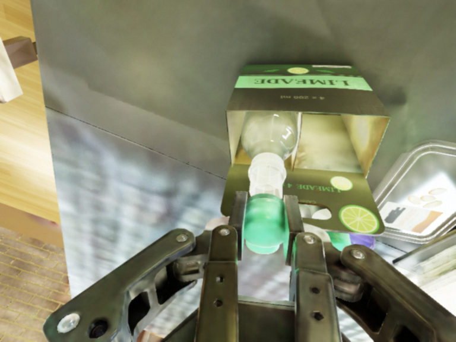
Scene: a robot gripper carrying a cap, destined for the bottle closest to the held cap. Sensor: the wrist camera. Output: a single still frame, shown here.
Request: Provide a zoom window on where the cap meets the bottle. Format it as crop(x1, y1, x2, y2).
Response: crop(210, 160, 310, 260)
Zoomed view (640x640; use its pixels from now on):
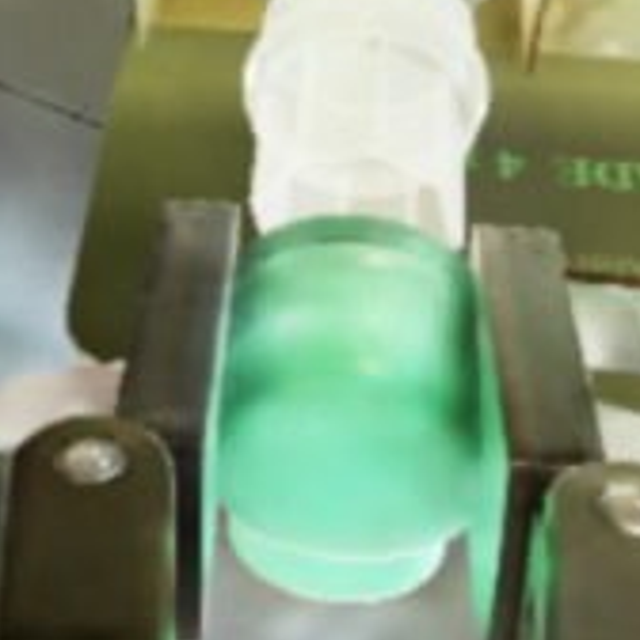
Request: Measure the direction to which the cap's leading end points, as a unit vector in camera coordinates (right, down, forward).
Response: [0.15, -0.62, 0.77]
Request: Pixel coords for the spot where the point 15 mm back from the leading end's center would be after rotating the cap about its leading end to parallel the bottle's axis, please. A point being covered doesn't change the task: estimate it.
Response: (344, 430)
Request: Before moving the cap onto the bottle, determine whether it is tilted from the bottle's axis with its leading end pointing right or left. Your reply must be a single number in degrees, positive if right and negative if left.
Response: -1
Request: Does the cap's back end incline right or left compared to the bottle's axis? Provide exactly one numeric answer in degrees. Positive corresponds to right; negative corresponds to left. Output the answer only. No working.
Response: 1
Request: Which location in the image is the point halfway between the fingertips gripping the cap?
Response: (349, 297)
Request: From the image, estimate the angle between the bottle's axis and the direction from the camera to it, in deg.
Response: 45
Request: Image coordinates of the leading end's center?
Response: (351, 306)
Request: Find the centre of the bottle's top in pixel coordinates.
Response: (357, 223)
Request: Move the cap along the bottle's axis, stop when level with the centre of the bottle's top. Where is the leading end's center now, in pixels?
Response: (353, 261)
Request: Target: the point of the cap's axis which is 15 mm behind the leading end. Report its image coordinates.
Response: (346, 428)
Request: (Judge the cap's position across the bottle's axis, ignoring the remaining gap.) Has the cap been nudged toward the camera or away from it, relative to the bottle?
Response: Away from it
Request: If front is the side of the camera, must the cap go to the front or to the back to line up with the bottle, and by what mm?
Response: To the front, 5 mm.
